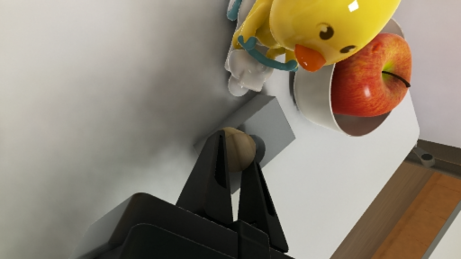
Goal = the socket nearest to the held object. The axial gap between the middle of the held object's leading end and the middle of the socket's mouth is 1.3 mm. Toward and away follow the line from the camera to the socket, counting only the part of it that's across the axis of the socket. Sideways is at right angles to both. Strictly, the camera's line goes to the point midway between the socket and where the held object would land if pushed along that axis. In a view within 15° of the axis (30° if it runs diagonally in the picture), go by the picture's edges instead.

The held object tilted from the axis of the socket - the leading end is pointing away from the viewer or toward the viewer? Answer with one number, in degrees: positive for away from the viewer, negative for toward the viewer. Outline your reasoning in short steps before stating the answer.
Leading end at [227, 144]
20 mm back along its center line: [237, 152]
If it were straight, that would be at [236, 153]
The difference has a component of 0.0 px toward the viewer
At about 1.12 px/mm, that's 0.0 / 1.12 = 0.0 mm
Its rear end leans asin(0.0 / 20) = 0° that way
So: 0
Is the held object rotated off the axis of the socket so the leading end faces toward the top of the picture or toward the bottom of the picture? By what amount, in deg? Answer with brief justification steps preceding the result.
Leading end at [227, 144]
20 mm back along its center line: [237, 152]
If it were straight, that would be at [236, 153]
The difference has a component of 1.2 px toward the top of the picture
At about 1.33 px/mm, that's 1.2 / 1.33 = 0.9 mm
Its rear end leans asin(0.9 / 20) = 3° that way, so its leading end points toward the bottom of the picture
So: 3 degrees down
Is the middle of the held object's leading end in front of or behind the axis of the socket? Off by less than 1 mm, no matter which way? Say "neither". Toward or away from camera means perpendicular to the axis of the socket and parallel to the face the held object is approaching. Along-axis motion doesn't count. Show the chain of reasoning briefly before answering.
Leading end at [227, 144], socket at [249, 152]
Gap along the axis ≈ 1.3 mm
Pushed straight in, it lands at [226, 144]
Its miss has a component of 23.0 px toward the viewer
Scale that way ≈ 0.95 px/mm
Offset = 23.0 / 0.95 = 24.2 mm
So: in front
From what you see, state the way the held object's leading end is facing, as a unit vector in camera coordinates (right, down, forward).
[-0.40, -0.20, 0.89]
